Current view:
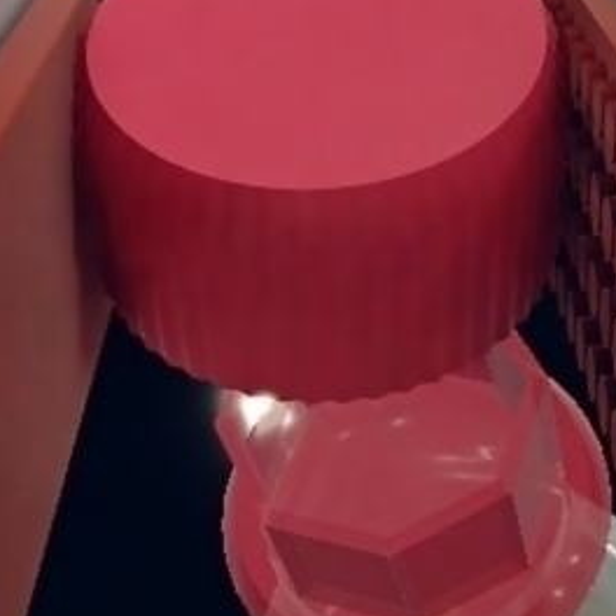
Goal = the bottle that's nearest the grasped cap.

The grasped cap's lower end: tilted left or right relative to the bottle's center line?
Left
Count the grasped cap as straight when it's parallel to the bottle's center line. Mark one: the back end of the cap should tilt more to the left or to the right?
left
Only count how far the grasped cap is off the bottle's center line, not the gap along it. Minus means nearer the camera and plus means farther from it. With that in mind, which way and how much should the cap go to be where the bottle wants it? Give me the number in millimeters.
-2.3 mm
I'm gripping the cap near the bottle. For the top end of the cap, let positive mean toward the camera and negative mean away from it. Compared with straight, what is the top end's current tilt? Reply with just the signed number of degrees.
-5.2
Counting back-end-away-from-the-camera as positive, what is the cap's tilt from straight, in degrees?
5.2 degrees
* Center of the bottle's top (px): (378, 401)
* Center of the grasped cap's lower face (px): (326, 223)
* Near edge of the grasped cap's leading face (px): (389, 396)
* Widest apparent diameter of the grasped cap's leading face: 463 px
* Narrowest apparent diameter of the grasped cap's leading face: 326 px
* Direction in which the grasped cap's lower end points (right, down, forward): [0.05, 0.70, 0.71]
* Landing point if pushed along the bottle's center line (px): (376, 375)
